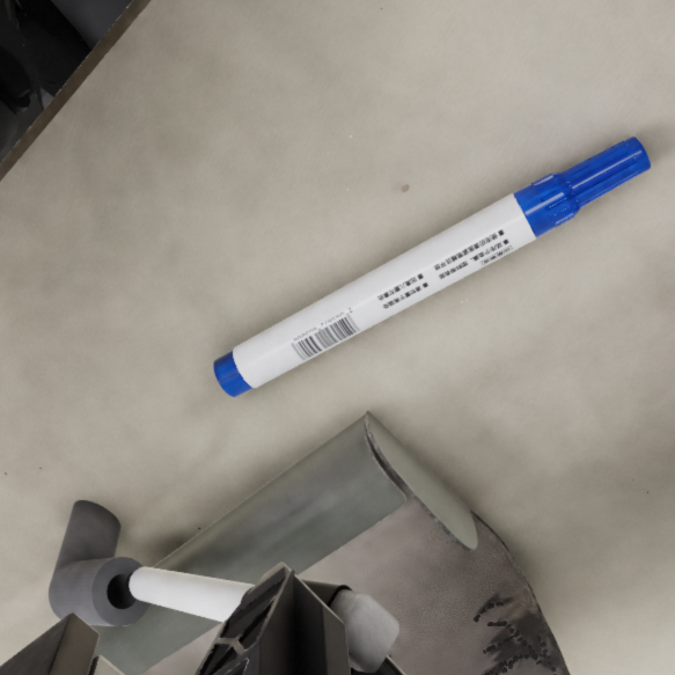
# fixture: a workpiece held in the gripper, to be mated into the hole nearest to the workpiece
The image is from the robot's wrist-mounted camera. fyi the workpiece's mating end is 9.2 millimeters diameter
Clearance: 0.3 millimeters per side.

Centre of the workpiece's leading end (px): (137, 582)
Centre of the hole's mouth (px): (122, 591)
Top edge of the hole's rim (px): (122, 573)
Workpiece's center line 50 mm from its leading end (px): (214, 598)
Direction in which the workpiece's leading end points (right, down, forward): [-0.48, 0.12, 0.87]
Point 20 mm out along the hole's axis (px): (156, 590)
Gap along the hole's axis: 3 mm
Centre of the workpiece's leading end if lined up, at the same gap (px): (127, 591)
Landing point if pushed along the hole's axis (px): (133, 582)
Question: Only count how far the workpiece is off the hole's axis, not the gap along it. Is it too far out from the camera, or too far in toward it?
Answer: Too far out from the camera, 3 mm.
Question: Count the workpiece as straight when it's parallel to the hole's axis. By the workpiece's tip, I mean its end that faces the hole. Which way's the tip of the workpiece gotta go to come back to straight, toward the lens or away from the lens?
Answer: Toward
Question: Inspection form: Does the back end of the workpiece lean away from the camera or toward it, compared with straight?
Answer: The back end leans 6° toward the camera.
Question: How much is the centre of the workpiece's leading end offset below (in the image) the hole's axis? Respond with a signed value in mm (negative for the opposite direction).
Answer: -2
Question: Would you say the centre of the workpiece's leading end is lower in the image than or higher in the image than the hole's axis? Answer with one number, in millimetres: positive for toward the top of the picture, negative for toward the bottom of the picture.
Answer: 2
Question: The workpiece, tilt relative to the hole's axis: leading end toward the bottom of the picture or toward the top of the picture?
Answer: Up
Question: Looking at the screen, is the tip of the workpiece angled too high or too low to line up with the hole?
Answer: Too high
